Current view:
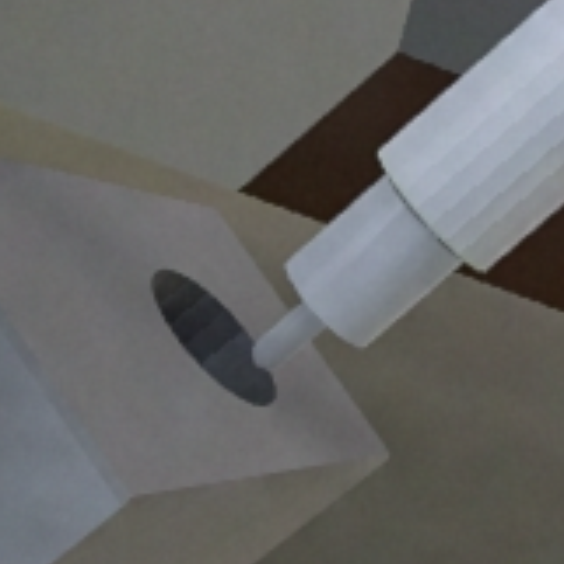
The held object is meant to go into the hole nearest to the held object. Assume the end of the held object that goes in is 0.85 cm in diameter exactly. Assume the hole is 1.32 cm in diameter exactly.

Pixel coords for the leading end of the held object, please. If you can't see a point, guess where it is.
(257, 364)
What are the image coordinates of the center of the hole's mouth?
(215, 337)
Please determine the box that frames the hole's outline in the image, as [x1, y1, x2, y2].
[151, 268, 275, 406]
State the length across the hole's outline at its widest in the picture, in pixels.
176 px
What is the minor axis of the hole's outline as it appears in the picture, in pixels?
59 px
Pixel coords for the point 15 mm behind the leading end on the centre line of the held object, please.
(403, 237)
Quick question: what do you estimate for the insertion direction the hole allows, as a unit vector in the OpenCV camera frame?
[-0.79, 0.60, 0.15]
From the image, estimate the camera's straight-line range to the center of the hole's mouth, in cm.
11.8 cm
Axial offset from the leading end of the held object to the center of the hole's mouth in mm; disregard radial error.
2 mm
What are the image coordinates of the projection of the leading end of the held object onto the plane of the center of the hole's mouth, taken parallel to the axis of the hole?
(239, 379)
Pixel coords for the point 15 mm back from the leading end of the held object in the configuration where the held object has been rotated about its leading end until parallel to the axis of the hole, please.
(407, 243)
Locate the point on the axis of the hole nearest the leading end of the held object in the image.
(233, 322)
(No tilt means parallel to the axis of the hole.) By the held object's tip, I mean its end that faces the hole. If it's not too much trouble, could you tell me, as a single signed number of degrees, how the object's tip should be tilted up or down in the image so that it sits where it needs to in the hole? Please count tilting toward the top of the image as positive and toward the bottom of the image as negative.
+2°
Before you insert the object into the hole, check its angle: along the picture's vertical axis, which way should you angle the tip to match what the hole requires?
Up
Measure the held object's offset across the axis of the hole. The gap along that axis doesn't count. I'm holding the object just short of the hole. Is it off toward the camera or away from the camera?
It's off toward the camera.
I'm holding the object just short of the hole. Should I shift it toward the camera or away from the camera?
I should shift it away from the camera.
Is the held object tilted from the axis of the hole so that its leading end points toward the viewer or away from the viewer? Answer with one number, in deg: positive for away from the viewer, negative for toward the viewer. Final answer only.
-1
